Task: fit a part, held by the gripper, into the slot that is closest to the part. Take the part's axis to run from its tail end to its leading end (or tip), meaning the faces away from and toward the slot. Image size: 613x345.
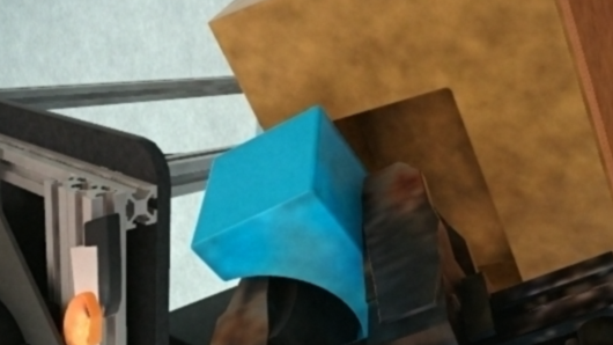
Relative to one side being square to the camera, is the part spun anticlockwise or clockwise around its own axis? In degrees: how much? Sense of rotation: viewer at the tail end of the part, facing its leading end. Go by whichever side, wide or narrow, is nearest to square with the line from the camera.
32° anticlockwise
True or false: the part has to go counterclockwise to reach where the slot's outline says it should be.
False.
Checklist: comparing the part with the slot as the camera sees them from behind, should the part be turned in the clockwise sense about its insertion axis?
Yes
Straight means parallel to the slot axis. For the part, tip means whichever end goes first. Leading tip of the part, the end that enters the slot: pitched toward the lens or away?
Toward the lens
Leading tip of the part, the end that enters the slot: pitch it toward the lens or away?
Away
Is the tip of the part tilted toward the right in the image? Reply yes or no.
no
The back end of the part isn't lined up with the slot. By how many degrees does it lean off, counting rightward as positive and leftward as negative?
+14°
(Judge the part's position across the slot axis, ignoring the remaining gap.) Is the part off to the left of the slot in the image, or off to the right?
It's off to the left.
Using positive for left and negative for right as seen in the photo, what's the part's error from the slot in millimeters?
+22.0 mm
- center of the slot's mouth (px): [432, 212]
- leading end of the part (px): [335, 221]
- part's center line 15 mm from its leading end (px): [334, 265]
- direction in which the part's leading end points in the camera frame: [0.05, -0.63, 0.77]
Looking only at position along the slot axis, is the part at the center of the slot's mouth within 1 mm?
no
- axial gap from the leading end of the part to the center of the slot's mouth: 14.4 mm
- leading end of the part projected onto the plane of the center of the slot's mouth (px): [349, 190]
